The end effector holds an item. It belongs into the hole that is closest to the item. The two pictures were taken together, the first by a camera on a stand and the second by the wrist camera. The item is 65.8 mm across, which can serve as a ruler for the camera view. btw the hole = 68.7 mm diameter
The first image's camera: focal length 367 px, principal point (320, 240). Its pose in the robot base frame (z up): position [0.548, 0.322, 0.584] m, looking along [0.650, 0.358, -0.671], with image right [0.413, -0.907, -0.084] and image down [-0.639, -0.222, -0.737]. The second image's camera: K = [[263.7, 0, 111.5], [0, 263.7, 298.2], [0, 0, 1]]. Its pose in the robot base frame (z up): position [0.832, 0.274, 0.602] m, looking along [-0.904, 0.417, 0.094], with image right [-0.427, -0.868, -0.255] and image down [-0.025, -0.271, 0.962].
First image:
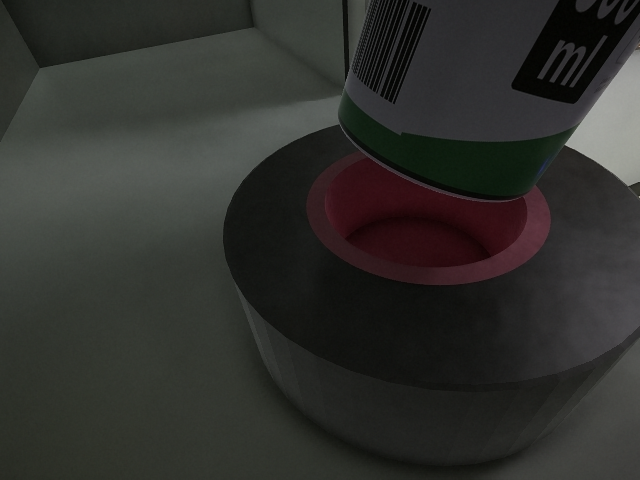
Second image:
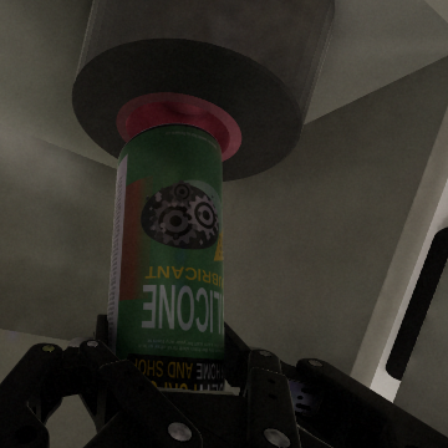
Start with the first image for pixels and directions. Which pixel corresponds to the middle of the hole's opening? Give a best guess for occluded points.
(420, 197)

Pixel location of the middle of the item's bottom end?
(430, 146)

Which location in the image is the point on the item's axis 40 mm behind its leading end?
(497, 9)

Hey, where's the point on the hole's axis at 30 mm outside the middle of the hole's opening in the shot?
(430, 116)

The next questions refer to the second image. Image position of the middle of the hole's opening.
(175, 137)

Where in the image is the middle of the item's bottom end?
(167, 161)

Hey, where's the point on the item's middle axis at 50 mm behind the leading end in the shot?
(165, 232)

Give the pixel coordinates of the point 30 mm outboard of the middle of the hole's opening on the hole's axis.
(163, 182)

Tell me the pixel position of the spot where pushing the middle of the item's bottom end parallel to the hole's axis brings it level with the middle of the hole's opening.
(175, 134)

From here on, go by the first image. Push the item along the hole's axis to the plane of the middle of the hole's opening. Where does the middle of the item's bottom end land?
(424, 191)

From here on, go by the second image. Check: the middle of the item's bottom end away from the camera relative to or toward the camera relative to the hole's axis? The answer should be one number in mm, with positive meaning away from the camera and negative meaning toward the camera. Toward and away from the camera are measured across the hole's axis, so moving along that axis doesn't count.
-4

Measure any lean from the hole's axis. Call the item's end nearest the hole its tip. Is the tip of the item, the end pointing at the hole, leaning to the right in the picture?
No

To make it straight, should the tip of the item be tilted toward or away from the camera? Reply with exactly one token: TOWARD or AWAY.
TOWARD

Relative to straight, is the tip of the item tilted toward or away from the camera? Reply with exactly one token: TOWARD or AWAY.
AWAY

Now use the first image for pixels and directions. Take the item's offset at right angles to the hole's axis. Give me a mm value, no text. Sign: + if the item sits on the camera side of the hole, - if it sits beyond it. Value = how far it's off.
-4

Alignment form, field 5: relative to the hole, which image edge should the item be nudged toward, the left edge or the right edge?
Left edge

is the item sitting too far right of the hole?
yes
